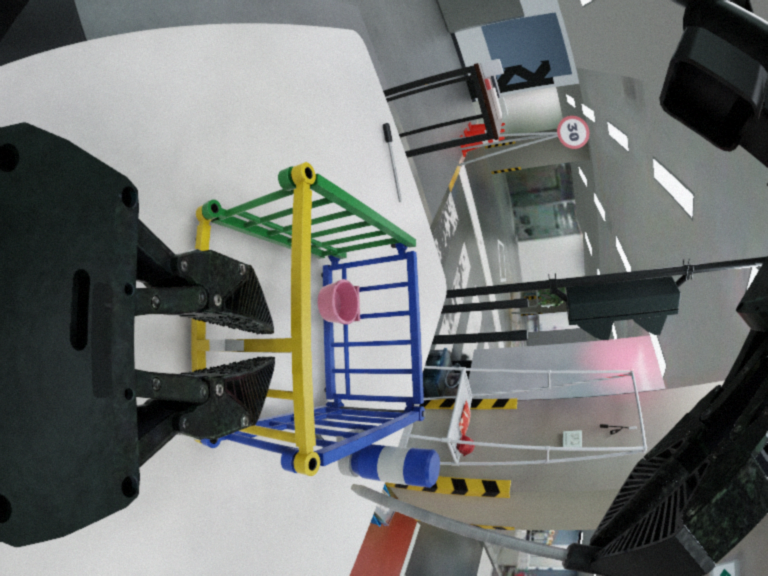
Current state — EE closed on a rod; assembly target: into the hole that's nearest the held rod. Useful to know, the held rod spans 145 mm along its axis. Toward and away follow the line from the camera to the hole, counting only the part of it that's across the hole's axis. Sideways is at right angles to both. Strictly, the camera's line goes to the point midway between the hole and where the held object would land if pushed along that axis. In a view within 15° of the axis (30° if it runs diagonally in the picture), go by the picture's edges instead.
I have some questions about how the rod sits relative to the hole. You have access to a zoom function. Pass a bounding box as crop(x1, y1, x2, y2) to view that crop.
crop(290, 410, 410, 530)
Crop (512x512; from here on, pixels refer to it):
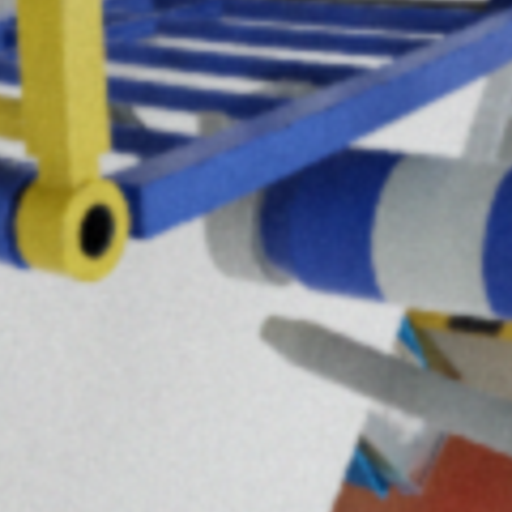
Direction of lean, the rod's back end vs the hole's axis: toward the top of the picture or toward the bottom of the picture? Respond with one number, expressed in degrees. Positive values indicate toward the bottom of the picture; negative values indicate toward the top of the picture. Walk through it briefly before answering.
Leading end at (267, 327)
30 mm back along its center line: (490, 420)
If it were straight, that would be at (497, 365)
The difference has a component of 56.3 px toward the bottom of the picture
At about 8.42 px/mm, that's 56.3 / 8.42 = 6.7 mm
Its back end leans asin(6.7 / 30) = 13° that way, so its leading end points toward the top of the picture
So: 13
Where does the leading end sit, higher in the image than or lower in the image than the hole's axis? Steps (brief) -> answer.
Leading end at (267, 327), hole at (97, 231)
Gap along the axis ≈ 24.7 mm
Pushed straight in, it lands at (104, 292)
Its miss has a component of 58.7 px toward the bottom of the picture
Scale that way ≈ 7.45 px/mm
Offset = 58.7 / 7.45 = 7.9 mm
So: Lower
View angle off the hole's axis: 53°
